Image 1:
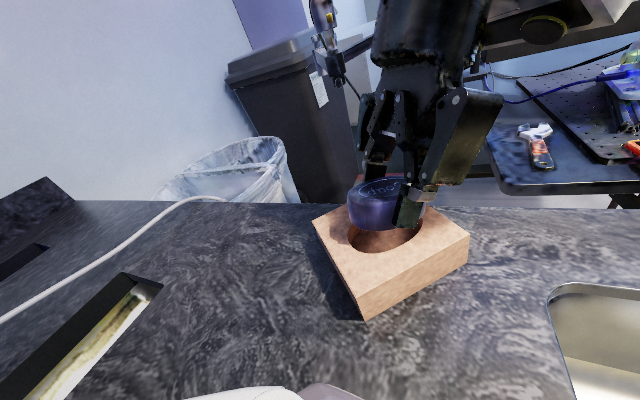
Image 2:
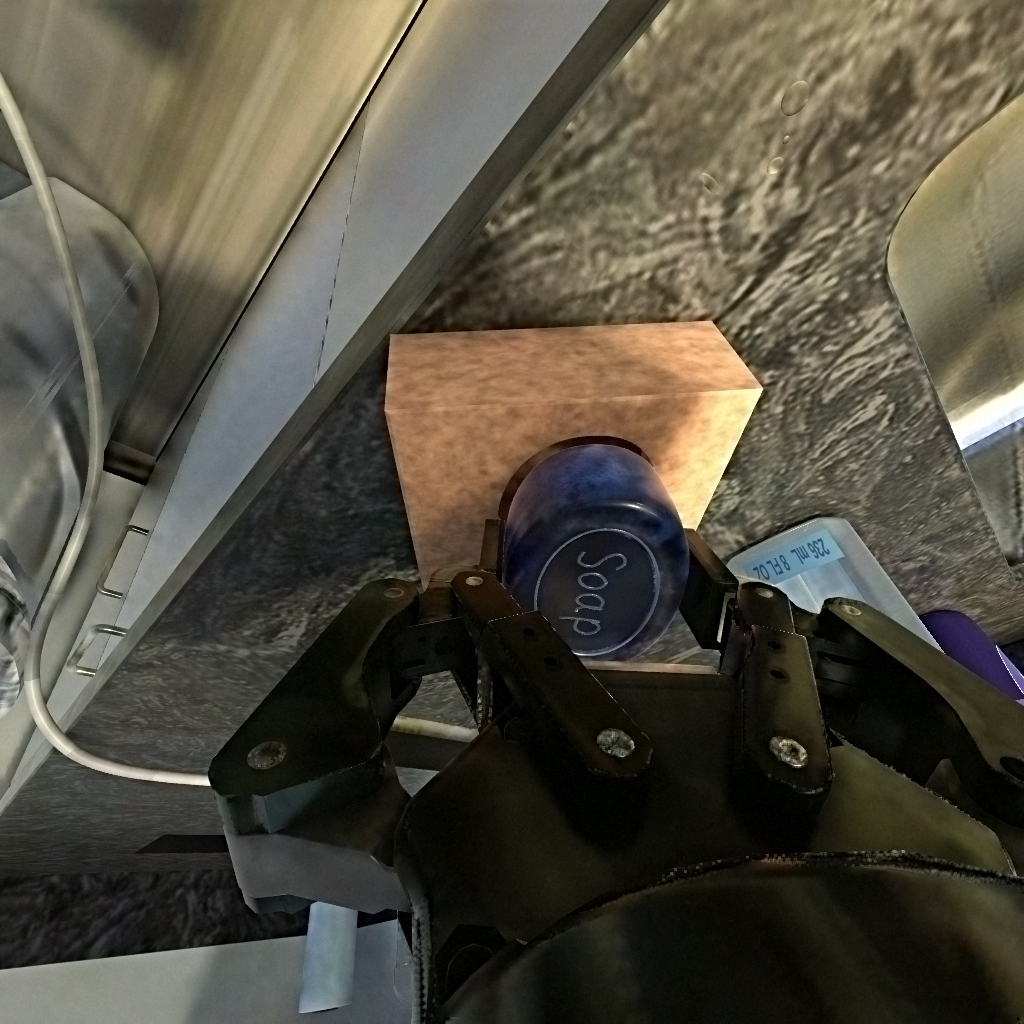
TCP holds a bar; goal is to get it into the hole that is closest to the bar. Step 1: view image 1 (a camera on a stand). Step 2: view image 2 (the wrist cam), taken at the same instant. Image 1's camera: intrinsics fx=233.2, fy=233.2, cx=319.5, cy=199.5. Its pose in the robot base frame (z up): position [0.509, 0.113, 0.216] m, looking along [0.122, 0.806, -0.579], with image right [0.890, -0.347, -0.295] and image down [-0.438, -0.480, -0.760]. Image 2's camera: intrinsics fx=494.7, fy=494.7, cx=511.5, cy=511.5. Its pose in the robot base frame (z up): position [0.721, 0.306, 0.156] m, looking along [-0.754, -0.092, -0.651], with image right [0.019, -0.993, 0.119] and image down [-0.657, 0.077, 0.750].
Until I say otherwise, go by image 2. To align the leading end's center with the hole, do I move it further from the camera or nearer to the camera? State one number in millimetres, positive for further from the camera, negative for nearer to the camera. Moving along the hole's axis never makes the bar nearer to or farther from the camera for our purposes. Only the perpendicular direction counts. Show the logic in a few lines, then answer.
Image 2: leading end at (584, 536), hole at (575, 516)
Image 1: leading end at (386, 214), hole at (383, 226)
Let g be the gap along the axis, d the offset away from image 2's camera, and s the offset to the right in image 2
s ≈ 1.3 mm
In image 2 it looks 7.3 mm out along the axis: 0.78 g + 0.62 d = 7.3
In image 1 it looks 11.3 mm out along the axis: 0.7 g - 0.48 d - 0.53 s = 11.3
Solving: g = 13.5 mm, d = -5.2 mm
=> 5.2
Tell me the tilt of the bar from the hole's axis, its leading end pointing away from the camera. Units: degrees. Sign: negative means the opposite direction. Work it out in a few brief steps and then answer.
If it were straight, the bar would be seen about 54° from end-on
It's seen about 40° from end-on
Its back end leans 54 - 40 = 14° nearer to the camera, so its leading end points further from the camera
=> 14
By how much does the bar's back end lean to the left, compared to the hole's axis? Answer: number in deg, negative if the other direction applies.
3
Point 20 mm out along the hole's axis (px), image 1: (380, 212)
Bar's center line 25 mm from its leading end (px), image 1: (386, 191)
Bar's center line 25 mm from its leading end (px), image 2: (593, 589)
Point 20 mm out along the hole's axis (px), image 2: (587, 560)
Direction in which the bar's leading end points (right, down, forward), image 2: [0.00, -0.60, 0.80]
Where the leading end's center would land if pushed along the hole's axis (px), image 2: (576, 506)
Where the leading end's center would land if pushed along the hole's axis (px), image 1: (388, 224)
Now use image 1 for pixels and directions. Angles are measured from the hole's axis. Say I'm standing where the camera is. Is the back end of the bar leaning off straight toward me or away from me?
Away
